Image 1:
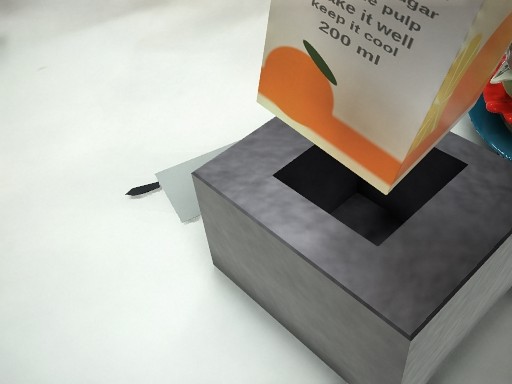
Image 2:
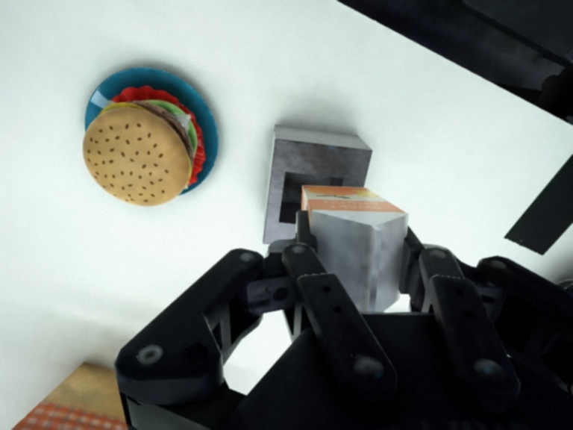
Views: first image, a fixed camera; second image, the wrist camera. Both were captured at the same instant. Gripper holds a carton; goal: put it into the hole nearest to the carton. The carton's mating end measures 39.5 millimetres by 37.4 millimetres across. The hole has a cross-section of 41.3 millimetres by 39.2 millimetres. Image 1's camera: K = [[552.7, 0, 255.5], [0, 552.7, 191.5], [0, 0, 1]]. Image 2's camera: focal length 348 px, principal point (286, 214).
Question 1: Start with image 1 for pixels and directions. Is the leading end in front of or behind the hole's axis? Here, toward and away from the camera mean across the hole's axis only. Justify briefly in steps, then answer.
Image 1: leading end at (368, 103), hole at (369, 170)
Image 2: leading end at (332, 215), hole at (310, 200)
Let g be the gap along the axis, d the offset away from image 1's camera, and s the offset to the right in image 1
s ≈ -1.6 mm
In image 1 it looks 15.6 mm out along the axis: 0.72 g + 0.7 d = 15.6
In image 2 it looks 11.2 mm across the axis (right is positive): -0.97 d - 0.25 s = 11.2
Solving: g = 32.5 mm, d = -11.1 mm
Answer: in front

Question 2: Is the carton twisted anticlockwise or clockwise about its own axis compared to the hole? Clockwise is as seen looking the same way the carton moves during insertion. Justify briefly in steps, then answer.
Across its leading end, its midline runs from (308, 63) to (433, 147)
Matched to the hole, that would run from (312, 61) to (429, 151)
So it's rolled about 5° anticlockwise
Answer: anticlockwise

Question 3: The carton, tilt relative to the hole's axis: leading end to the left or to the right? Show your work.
Leading end at (368, 103)
20 mm back along its center line: (394, 35)
If it were straight, that would be at (373, 28)
The difference has a component of 21.6 px to the right
At about 4.88 px/mm, that's 21.6 / 4.88 = 4.4 mm
Its back end leans asin(4.4 / 20) = 13° that way, so its leading end points to the left
Answer: left

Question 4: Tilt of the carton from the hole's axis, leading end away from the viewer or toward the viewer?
away
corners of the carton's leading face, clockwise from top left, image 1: (255, 101), (353, 31), (474, 106), (386, 196)
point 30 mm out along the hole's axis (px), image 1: (376, 85)
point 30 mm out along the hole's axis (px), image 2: (314, 219)
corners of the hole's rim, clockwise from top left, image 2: (285, 171), (343, 178), (333, 227), (278, 222)
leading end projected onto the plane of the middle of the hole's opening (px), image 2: (325, 195)
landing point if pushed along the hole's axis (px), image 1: (361, 197)

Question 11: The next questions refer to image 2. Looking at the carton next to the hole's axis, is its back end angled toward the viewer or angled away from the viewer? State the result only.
toward

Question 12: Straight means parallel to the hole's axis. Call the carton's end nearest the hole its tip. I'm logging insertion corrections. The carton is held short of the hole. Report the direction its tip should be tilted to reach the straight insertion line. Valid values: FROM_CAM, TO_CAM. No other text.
TO_CAM
